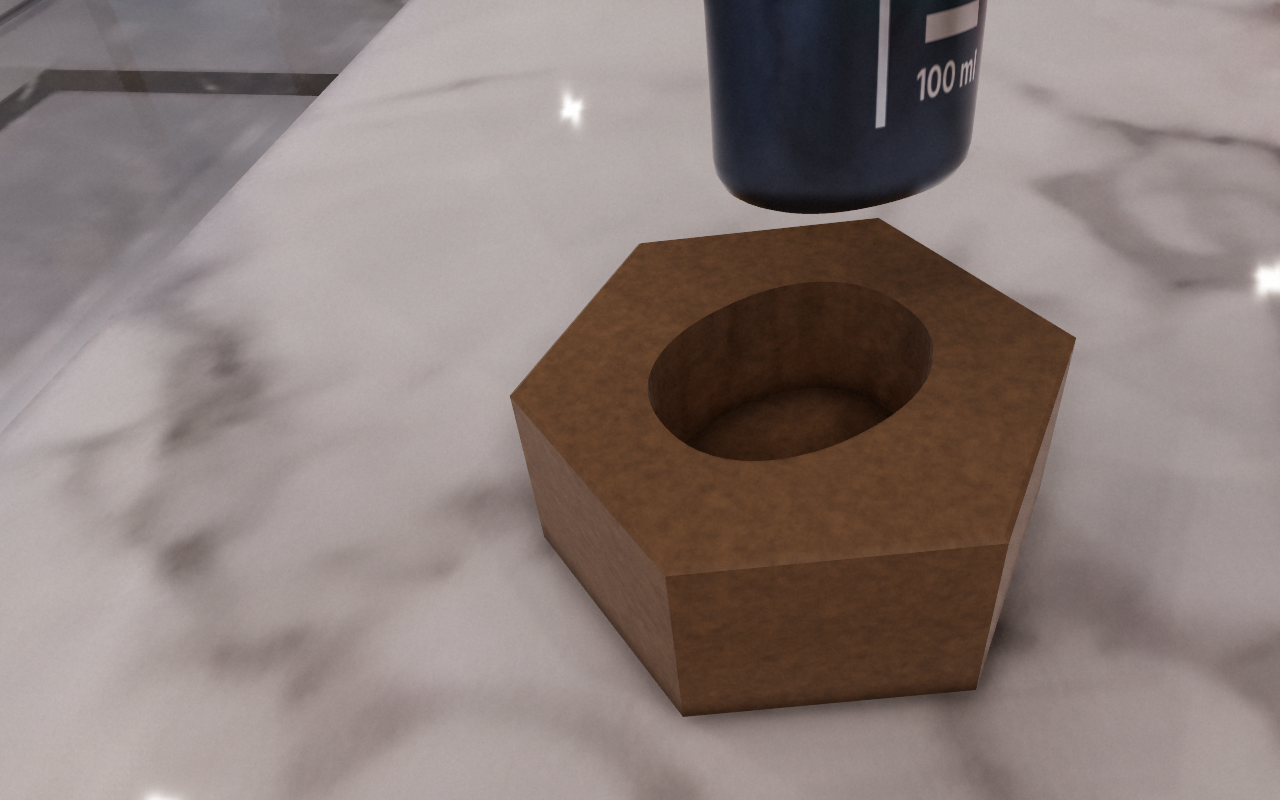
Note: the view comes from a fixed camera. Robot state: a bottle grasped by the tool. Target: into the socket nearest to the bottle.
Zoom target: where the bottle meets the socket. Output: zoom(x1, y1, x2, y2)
zoom(480, 0, 1270, 790)
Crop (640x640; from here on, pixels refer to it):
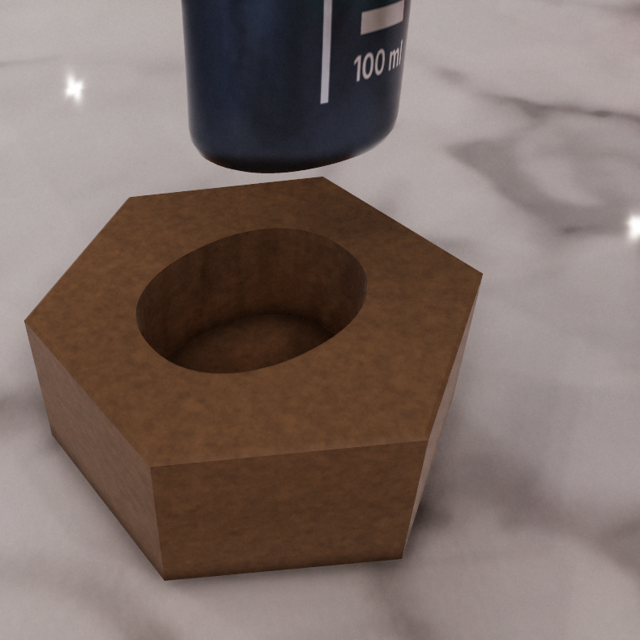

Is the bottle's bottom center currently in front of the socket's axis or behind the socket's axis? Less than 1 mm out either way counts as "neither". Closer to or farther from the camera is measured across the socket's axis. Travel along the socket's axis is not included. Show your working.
Bottom at (291, 143), socket at (251, 294)
Gap along the axis ≈ 20.0 mm
Pushed straight in, it lands at (288, 235)
Its miss has a component of 59.5 px away from the viewer
Scale that way ≈ 3.4 px/mm
Offset = 59.5 / 3.4 = 17.5 mm
=> behind

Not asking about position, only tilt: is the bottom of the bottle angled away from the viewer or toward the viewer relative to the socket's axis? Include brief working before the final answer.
If it were straight, the bottle would be seen about 59° from end-on
It's seen about 70° from end-on
Its tail end leans 70 - 59 = 11° away from the viewer, so its bottom points toward the viewer
=> toward

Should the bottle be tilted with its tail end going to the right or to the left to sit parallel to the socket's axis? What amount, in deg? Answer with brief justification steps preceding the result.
Bottom at (291, 143)
20 mm back along its center line: (298, 26)
If it were straight, that would be at (295, 33)
The difference has a component of 2.5 px to the right
At about 6.33 px/mm, that's 2.5 / 6.33 = 0.4 mm
Its tail end leans asin(0.4 / 20) = 1° that way, so its bottom points to the left
=> left, 1 deg

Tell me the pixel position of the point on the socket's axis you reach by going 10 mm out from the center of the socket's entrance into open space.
(251, 250)

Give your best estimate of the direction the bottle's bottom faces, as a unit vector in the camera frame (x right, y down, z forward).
[0.05, 0.84, 0.53]
